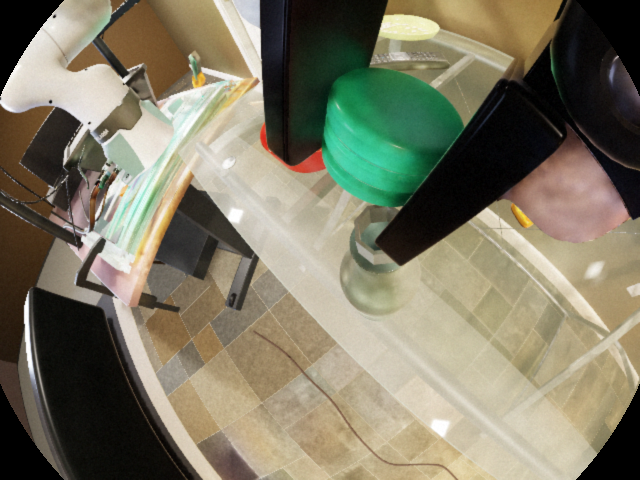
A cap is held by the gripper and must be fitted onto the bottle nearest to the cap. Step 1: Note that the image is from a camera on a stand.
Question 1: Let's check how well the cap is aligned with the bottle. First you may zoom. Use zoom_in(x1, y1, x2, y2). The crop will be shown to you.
zoom_in(250, 30, 500, 280)
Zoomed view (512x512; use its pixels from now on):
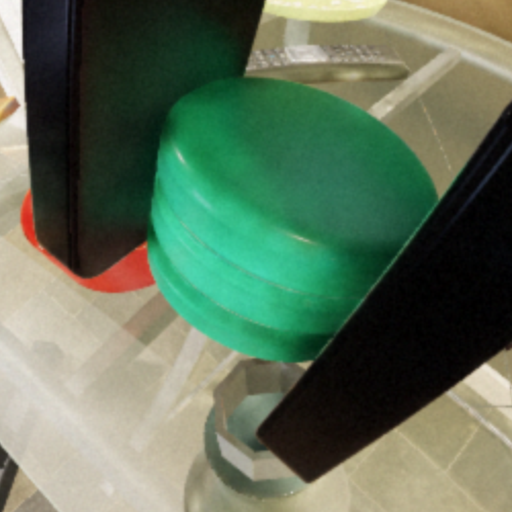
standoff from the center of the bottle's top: 37 mm
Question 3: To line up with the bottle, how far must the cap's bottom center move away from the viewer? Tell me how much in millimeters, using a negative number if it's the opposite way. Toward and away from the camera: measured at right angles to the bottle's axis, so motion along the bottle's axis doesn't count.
0
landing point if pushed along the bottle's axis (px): (268, 404)
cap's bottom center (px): (266, 259)
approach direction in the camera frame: [0.22, 0.37, 0.90]
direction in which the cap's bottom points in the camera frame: [-0.08, 0.36, 0.93]
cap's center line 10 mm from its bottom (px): (295, 191)
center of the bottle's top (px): (269, 405)
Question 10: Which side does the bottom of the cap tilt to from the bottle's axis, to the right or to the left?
left
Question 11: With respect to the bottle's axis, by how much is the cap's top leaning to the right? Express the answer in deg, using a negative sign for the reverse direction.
17
